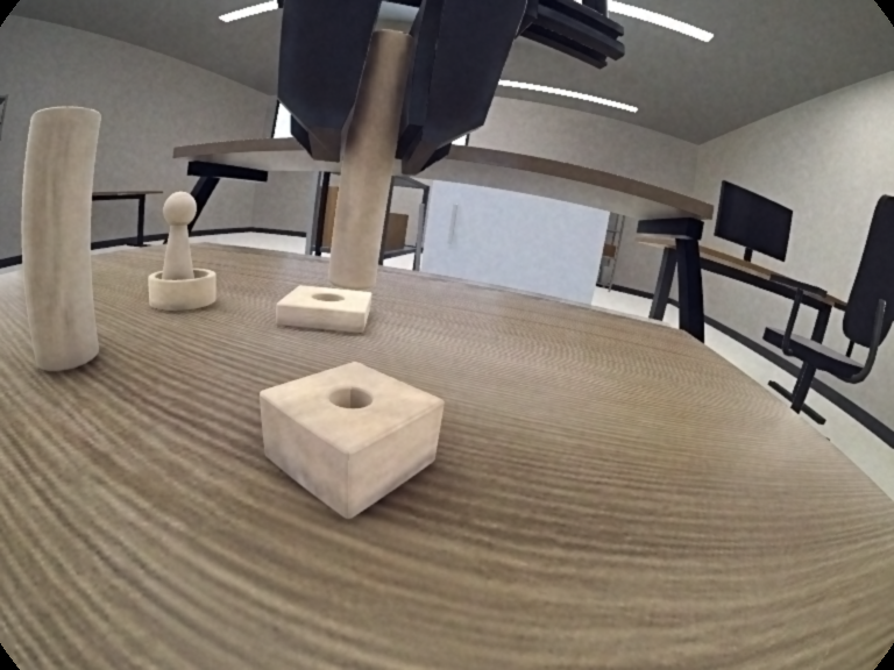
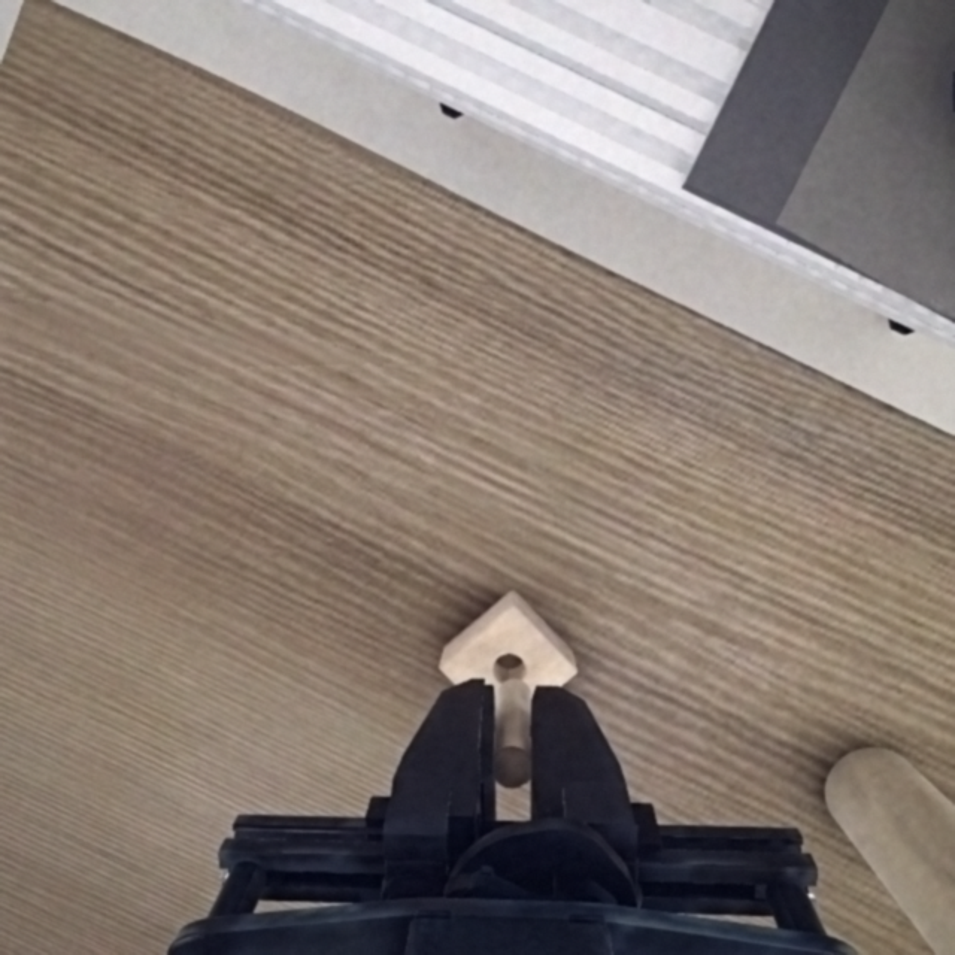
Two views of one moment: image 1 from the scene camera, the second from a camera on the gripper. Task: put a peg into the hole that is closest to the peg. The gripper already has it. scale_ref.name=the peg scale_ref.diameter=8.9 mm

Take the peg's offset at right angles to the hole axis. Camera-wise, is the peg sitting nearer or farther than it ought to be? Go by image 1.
nearer
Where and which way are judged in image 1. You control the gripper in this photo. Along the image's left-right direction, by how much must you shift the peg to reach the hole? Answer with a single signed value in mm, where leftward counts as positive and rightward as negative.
-1.4 mm
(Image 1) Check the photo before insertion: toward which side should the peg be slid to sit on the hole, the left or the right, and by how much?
The right, 1.4 mm
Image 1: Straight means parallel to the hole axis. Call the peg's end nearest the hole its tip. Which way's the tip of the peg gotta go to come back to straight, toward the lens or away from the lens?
Toward
